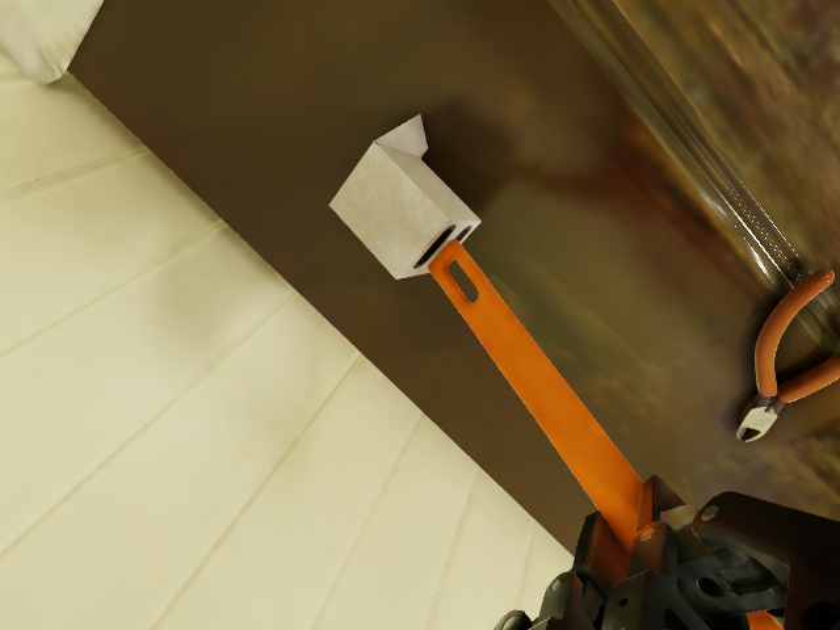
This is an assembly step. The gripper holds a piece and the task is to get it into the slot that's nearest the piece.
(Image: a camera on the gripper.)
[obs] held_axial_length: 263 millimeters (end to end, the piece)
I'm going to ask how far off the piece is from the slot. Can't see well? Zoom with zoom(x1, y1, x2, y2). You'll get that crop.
zoom(340, 200, 540, 400)
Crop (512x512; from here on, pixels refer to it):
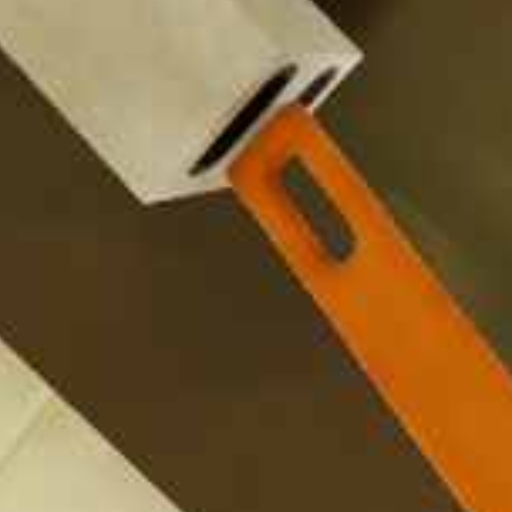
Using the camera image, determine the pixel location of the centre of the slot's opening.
[243, 121]
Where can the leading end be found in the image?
[258, 135]
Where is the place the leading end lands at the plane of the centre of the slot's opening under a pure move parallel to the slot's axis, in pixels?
[244, 120]
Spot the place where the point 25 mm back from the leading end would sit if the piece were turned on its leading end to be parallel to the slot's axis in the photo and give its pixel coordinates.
[346, 228]
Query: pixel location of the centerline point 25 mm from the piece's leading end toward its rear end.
[326, 227]
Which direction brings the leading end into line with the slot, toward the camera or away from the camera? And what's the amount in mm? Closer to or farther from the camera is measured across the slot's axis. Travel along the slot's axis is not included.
Unclear from this view: somewhere between 8.0 mm toward and 3.0 mm away. I'd look again from closer, or from another side.
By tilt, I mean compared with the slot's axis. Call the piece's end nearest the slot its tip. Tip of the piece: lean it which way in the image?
Left
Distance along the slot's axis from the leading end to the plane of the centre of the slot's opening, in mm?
4.3 mm
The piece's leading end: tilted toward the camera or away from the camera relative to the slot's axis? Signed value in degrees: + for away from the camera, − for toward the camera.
+18
